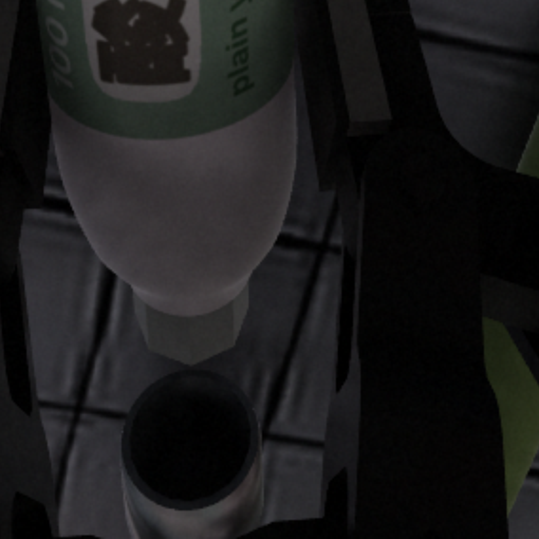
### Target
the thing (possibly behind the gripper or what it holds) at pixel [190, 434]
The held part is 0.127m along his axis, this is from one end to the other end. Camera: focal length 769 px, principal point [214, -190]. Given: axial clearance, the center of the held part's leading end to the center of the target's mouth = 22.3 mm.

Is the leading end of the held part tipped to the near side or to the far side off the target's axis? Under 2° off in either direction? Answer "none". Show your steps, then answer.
Leading end at [191, 309]
50 mm back along its center line: [175, 71]
If it were straight, that would be at [170, 54]
The difference has a component of 16.0 px to the near side
At about 3.42 px/mm, that's 16.0 / 3.42 = 4.7 mm
Its rear end leans asin(4.7 / 50) = 5° that way, so its leading end points to the far side
Answer: Far side

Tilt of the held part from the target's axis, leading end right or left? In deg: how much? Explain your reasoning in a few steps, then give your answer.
Leading end at [191, 309]
50 mm back along its center line: [175, 71]
If it were straight, that would be at [170, 54]
The difference has a component of 3.4 px right
At about 6.32 px/mm, that's 3.4 / 6.32 = 0.5 mm
Its rear end leans asin(0.5 / 50) = 1° that way, so its leading end points left
Answer: Left, 1°

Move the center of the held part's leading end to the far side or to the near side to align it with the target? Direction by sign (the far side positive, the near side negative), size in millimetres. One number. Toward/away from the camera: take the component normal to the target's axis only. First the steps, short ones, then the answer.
Leading end at [191, 309], target at [190, 434]
Gap along the axis ≈ 22.3 mm
Pushed straight in, it lands at [200, 409]
Its miss has a component of 23.6 px to the far side
Scale that way ≈ 5.52 px/mm
Offset = 23.6 / 5.52 = 4.3 mm
Answer: -4.3

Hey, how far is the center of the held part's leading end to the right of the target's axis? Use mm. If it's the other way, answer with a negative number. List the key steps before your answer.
Leading end at [191, 309], target at [190, 434]
Gap along the axis ≈ 22.3 mm
Pushed straight in, it lands at [200, 409]
Its miss has a component of 12.1 px right
Scale that way ≈ 5.58 px/mm
Offset = 12.1 / 5.58 = 2.2 mm
Answer: 2.2
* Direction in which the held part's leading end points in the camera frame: [0.04, 0.95, 0.32]
